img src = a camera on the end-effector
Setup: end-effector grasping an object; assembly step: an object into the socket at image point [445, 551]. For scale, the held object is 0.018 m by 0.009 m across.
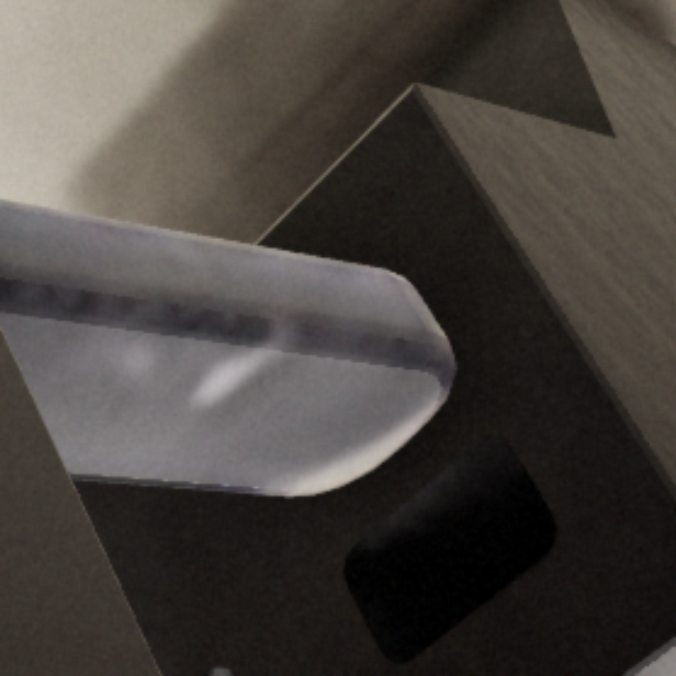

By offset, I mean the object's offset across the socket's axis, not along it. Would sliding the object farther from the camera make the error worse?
No

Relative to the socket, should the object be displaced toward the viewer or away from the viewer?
Away from the viewer

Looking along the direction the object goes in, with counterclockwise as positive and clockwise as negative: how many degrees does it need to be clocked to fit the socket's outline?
-2°

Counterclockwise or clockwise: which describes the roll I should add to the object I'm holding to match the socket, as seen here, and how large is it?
Clockwise, 2°.

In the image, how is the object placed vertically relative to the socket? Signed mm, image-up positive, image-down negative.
+11.7 mm

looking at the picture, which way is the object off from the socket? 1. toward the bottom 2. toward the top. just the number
2
